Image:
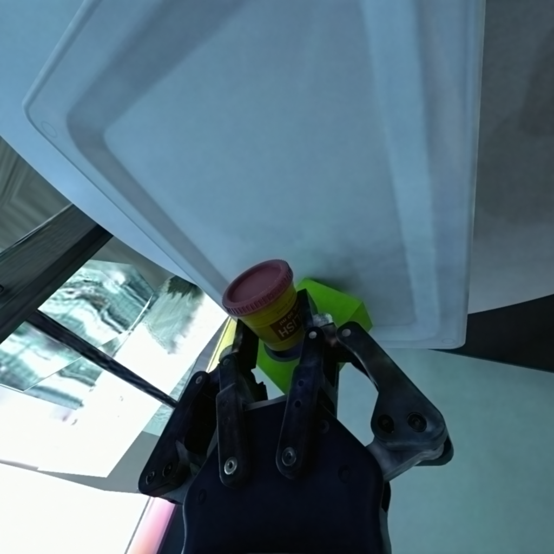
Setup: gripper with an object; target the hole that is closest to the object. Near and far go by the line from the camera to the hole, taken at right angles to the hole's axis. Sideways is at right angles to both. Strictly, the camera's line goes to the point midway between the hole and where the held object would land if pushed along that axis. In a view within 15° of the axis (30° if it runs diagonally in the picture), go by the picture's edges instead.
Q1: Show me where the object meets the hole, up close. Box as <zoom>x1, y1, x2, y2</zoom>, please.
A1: <zoom>250, 250, 400, 400</zoom>
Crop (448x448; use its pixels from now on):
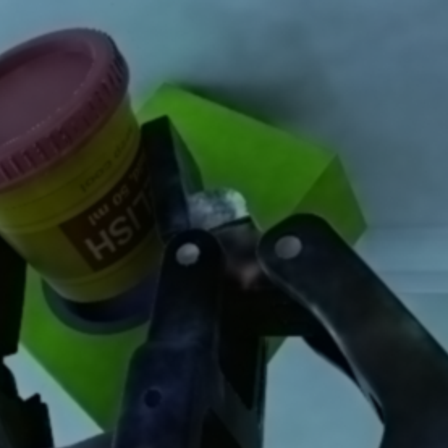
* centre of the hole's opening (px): (117, 250)
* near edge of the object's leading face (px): (143, 280)
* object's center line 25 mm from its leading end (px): (64, 174)
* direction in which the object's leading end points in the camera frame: [0.46, 0.77, 0.44]
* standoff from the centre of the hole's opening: 17 mm
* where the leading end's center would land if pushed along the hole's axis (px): (137, 275)
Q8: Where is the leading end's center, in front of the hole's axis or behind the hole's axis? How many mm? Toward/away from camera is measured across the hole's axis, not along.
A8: 11 mm in front
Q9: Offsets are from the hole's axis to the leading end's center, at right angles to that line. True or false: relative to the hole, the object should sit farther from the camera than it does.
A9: True
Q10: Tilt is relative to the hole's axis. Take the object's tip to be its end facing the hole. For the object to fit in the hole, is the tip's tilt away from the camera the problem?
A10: No
